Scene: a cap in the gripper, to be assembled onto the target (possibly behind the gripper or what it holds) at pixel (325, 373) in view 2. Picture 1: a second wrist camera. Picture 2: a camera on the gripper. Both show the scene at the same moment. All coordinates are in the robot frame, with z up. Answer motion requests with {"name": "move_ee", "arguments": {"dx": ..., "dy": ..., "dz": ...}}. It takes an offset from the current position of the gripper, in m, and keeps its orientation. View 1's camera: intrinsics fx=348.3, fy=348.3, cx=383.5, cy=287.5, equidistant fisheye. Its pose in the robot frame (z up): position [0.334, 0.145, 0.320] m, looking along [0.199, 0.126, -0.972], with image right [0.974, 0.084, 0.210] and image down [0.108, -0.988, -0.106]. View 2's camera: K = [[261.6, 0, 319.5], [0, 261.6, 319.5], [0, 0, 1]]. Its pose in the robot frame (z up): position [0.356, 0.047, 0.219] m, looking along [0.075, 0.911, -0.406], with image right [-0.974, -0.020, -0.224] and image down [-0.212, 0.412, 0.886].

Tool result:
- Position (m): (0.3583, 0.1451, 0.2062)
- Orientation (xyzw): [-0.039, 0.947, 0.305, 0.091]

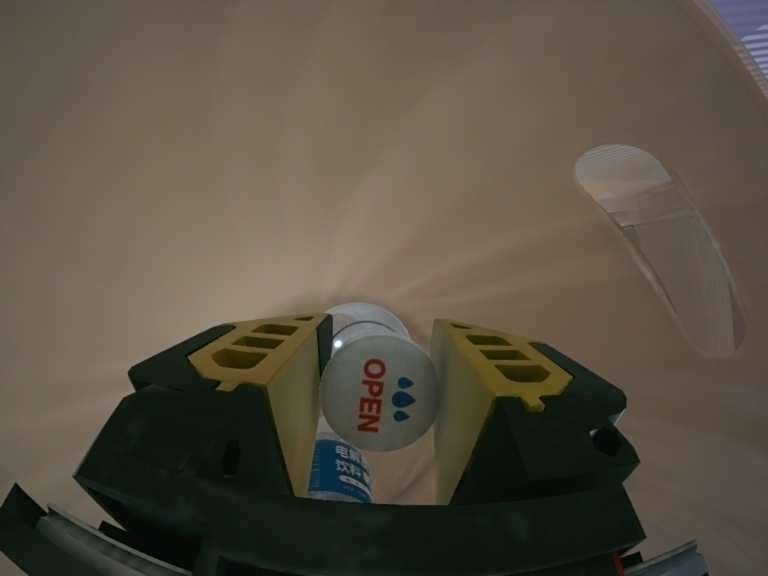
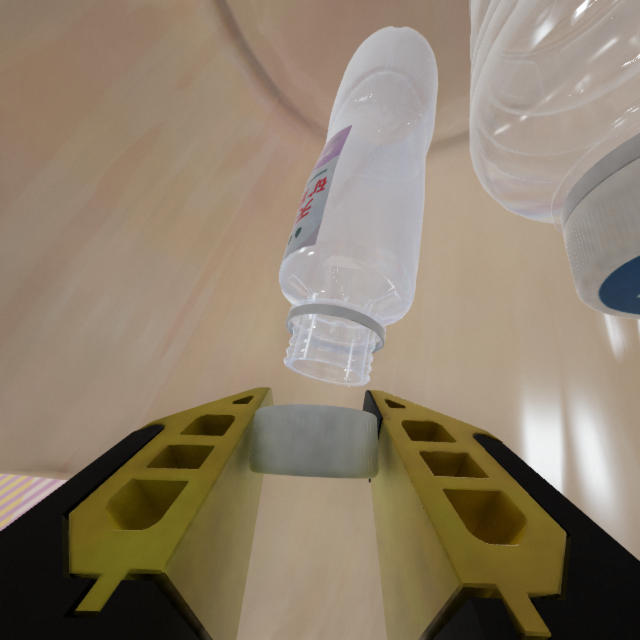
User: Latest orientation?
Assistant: [-0.039, 0.947, 0.305, 0.091]

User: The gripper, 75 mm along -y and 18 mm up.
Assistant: {"name": "move_ee", "arguments": {"dx": 0.0000, "dy": -0.0750, "dz": 0.0180}}
